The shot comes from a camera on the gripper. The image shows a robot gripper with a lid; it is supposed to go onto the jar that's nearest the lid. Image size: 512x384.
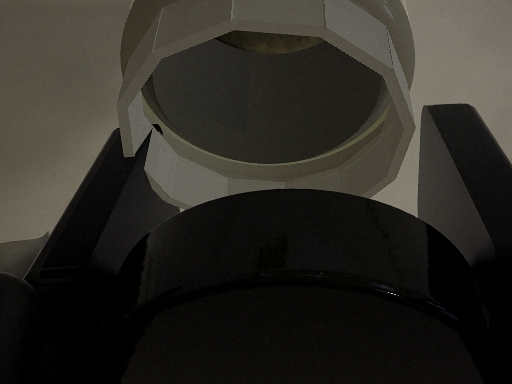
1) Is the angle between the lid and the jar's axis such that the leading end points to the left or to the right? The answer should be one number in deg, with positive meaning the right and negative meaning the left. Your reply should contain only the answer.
+1
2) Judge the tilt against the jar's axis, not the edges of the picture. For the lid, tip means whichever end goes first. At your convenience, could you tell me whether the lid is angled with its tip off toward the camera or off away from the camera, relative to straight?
Away
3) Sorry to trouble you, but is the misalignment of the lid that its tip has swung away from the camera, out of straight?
Yes
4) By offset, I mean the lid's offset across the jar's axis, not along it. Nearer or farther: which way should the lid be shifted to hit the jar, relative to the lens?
Nearer
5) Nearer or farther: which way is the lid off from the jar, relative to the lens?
Farther
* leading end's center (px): (293,317)
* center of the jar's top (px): (263,144)
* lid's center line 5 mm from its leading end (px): (293,352)
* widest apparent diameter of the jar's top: 296 px
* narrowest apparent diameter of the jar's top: 208 px
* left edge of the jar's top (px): (118,142)
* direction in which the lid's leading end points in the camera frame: [0.05, -0.68, 0.73]
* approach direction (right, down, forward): [0.03, -0.77, 0.63]
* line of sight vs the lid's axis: 55°
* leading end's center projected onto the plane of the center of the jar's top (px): (292,197)
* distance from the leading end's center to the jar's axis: 12 mm
